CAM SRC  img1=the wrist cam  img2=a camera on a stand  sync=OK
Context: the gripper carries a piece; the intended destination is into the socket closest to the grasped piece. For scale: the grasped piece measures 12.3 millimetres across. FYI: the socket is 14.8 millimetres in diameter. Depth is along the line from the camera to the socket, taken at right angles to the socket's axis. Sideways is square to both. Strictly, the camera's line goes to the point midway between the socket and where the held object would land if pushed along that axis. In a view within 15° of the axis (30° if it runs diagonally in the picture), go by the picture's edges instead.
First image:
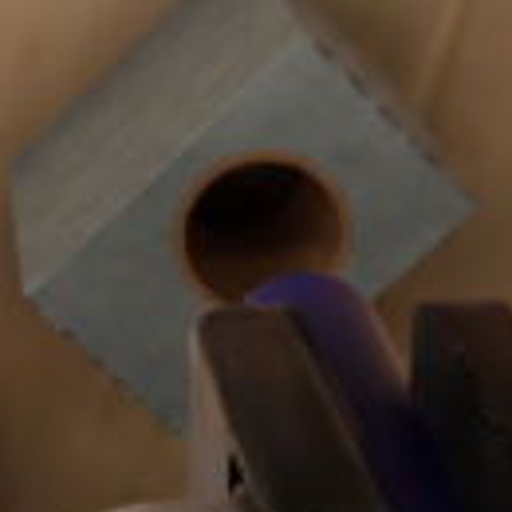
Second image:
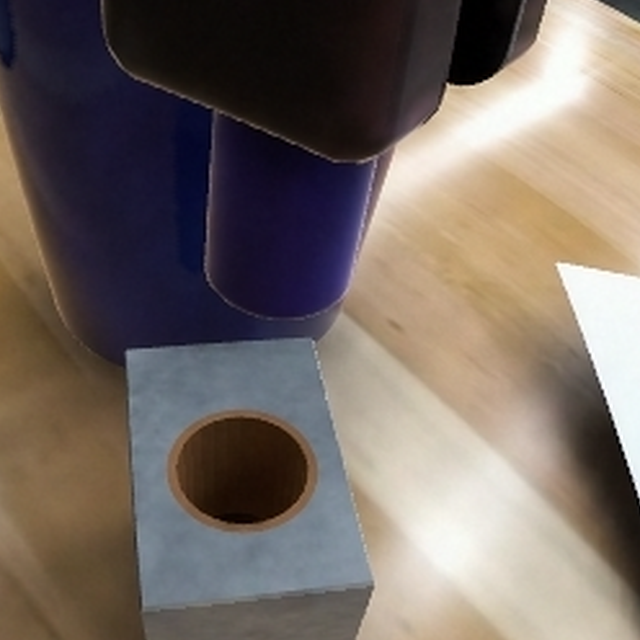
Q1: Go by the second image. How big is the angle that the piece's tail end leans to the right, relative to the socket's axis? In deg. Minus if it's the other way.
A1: 1
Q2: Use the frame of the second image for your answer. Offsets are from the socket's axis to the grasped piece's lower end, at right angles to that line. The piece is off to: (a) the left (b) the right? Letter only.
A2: b
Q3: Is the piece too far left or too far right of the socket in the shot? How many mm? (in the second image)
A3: Right, 2.0 mm
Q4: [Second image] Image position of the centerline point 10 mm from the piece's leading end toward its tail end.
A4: (290, 175)
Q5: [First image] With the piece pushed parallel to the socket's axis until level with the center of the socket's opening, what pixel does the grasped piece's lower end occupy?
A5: (253, 217)
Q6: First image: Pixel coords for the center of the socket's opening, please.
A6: (262, 235)
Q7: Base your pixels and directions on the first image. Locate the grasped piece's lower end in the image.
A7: (304, 338)
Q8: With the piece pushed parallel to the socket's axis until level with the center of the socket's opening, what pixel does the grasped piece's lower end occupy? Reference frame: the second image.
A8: (260, 471)
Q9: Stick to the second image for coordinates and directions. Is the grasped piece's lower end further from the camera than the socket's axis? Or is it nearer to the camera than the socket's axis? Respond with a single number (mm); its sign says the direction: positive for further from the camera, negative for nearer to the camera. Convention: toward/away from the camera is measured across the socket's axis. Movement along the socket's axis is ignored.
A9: -0.3
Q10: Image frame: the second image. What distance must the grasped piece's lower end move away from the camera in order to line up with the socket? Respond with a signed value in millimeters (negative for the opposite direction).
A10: 0.3
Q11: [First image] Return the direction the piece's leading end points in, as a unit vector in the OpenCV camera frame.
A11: [0.02, -0.28, 0.96]
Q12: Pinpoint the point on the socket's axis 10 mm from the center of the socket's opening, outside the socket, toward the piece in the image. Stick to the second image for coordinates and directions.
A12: (245, 410)
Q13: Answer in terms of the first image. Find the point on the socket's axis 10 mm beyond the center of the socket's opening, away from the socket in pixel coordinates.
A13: (279, 274)
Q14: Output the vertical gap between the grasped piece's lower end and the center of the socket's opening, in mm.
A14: 28.7 mm
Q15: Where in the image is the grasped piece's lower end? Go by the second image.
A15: (277, 273)
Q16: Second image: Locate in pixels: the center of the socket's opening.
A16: (242, 467)
